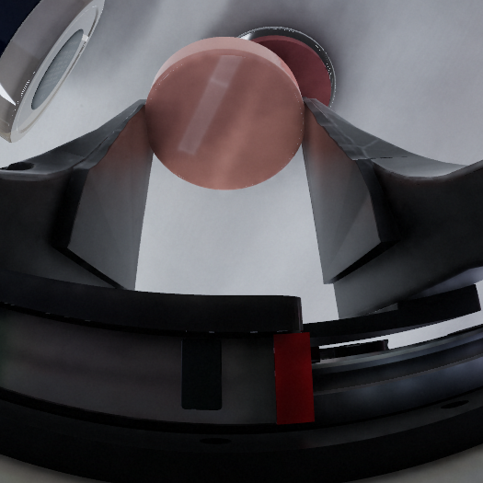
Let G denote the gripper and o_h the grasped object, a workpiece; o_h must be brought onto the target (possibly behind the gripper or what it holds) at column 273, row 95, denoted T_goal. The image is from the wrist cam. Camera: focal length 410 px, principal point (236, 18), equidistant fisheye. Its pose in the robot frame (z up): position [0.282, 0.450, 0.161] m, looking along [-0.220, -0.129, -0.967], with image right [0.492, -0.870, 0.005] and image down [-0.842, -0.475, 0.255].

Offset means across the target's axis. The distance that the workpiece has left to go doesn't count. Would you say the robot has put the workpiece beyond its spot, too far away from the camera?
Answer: No
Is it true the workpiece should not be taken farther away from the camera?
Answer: No
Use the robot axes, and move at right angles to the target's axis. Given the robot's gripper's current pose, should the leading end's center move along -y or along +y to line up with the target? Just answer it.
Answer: -y
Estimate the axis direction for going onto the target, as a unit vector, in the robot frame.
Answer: [0.00, 0.00, -1.00]
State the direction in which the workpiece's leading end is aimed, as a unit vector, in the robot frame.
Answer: [-0.01, 0.00, -1.00]
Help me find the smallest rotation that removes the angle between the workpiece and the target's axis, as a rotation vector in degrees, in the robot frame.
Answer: [0, -1, 0]
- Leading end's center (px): (225, 109)
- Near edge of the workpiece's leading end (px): (217, 36)
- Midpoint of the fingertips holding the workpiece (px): (224, 96)
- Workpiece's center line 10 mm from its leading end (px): (224, 122)
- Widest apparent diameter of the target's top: 118 px
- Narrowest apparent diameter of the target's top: 104 px
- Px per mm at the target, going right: 2.4
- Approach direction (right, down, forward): [0.00, -0.25, 0.97]
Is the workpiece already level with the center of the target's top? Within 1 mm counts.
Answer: No
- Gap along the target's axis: 17.7 mm
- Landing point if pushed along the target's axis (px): (225, 89)
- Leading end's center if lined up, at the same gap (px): (277, 116)
